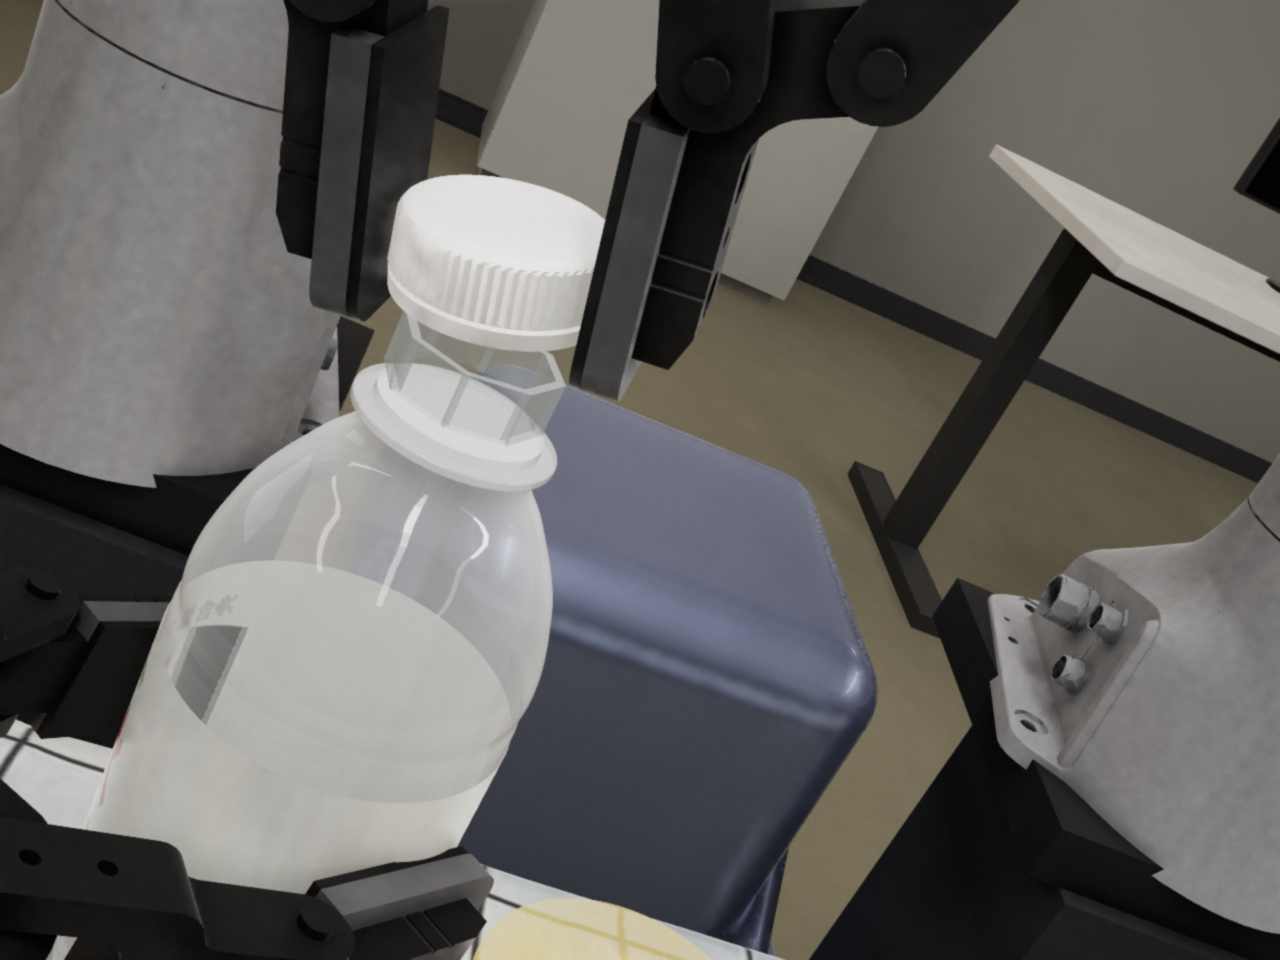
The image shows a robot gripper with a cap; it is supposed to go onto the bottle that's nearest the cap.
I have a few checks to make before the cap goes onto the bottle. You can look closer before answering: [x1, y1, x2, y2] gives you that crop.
[300, 130, 650, 480]
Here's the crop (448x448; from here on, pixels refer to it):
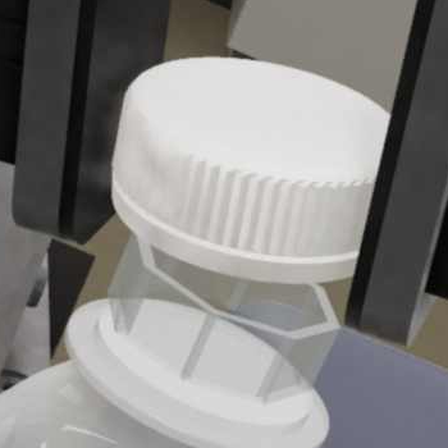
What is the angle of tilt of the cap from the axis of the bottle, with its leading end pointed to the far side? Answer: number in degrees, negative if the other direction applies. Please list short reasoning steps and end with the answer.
If it were straight, the cap would be seen about 71° from end-on
It's seen about 65° from end-on
Its top leans 71 - 65 = 6° to the near side, so its leading end points to the far side
=> +6
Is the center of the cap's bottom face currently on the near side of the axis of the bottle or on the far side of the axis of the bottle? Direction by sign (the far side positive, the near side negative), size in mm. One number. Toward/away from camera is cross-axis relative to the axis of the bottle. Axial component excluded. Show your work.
Leading end at (250, 217), bottle at (236, 277)
Gap along the axis ≈ 7.8 mm
Pushed straight on, it lands at (222, 280)
Its miss has a component of 8.5 px to the near side
Scale that way ≈ 3.4 px/mm
Offset = 8.5 / 3.4 = 2.5 mm
=> -2.5
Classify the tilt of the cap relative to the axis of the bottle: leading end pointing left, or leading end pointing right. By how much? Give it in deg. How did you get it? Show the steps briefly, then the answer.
Leading end at (250, 217)
10 mm back along its center line: (267, 129)
If it were straight, that would be at (288, 133)
The difference has a component of 20.4 px left
At about 9.86 px/mm, that's 20.4 / 9.86 = 2.1 mm
Its top leans asin(2.1 / 10) = 12° that way, so its leading end points right
=> 12° right
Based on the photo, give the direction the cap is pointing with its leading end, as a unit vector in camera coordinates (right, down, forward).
[-0.22, 0.83, 0.51]
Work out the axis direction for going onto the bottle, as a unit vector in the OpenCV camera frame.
[-0.43, 0.81, 0.40]
